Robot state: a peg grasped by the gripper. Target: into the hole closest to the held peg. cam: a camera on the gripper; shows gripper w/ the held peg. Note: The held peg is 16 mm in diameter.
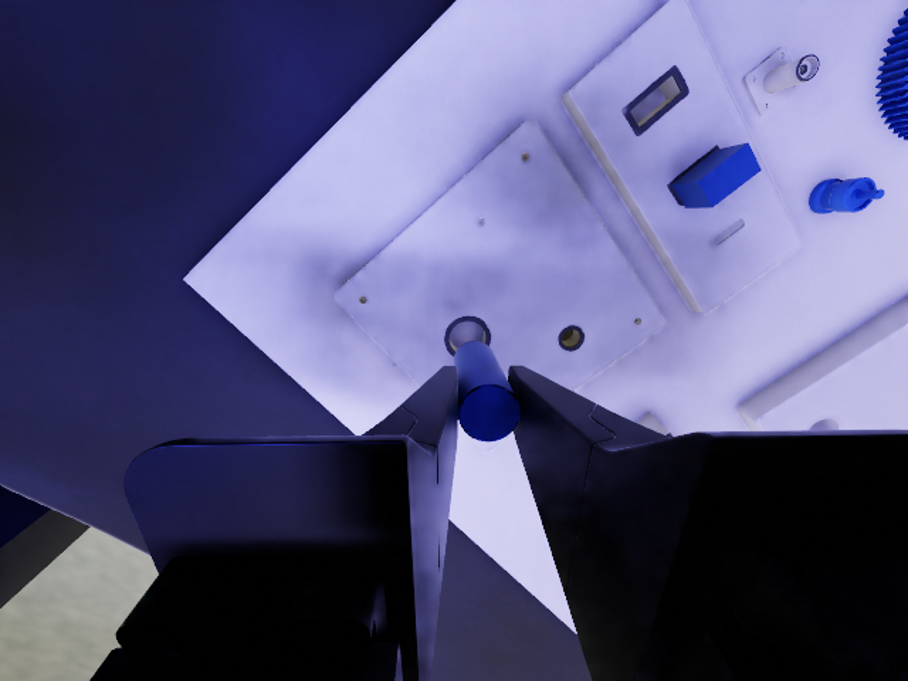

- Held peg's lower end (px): [474, 360]
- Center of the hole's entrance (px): [467, 338]
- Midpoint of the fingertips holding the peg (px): [477, 382]
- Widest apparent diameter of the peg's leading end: 41 px
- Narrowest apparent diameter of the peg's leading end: 39 px
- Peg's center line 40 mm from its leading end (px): [485, 399]
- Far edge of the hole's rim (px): [471, 355]
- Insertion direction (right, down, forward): [-0.04, -0.33, 0.94]
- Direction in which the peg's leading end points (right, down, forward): [-0.03, -0.22, 0.97]
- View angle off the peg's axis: 17°
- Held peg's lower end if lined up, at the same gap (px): [473, 364]
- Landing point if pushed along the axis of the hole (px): [467, 335]
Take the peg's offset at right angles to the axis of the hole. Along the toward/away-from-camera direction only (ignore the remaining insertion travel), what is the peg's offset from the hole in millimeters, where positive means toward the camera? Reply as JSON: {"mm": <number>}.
{"mm": 1.6}
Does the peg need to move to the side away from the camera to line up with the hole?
Yes
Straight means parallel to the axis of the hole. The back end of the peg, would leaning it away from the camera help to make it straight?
Yes
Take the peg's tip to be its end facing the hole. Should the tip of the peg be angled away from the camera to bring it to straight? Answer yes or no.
no
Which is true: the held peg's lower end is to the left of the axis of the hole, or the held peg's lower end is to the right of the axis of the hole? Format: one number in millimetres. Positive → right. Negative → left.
0.5
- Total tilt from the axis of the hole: 6°
